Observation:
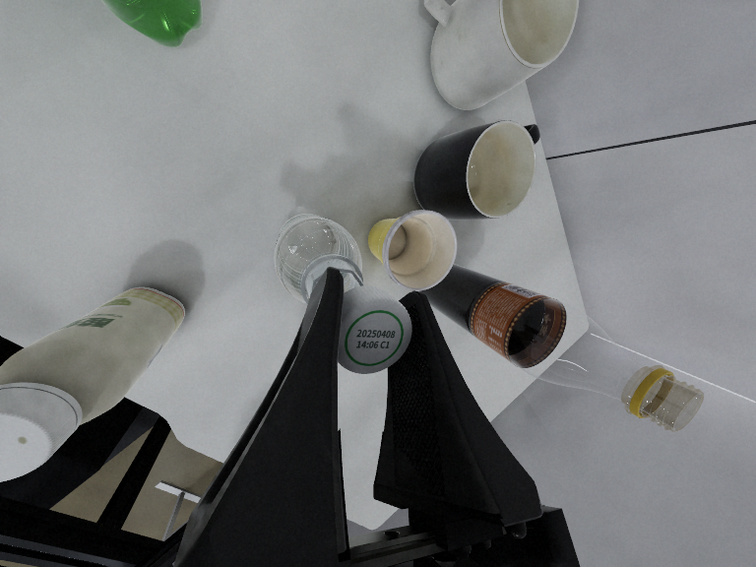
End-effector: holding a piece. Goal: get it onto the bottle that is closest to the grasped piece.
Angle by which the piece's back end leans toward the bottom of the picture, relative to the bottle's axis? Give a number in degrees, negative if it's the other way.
0.4
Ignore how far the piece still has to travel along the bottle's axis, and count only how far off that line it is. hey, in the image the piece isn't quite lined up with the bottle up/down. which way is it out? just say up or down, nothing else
down
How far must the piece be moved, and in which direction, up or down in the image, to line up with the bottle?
6 mm up
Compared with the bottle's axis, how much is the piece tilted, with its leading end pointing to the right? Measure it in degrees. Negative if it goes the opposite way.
0.0
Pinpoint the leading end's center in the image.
(363, 321)
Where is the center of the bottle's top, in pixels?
(338, 294)
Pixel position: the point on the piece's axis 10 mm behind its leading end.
(371, 333)
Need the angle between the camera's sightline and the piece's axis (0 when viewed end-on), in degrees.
31.6
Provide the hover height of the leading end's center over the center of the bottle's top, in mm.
18
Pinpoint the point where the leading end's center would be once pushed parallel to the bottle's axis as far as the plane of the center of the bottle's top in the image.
(352, 305)
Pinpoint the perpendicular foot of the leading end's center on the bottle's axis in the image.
(347, 309)
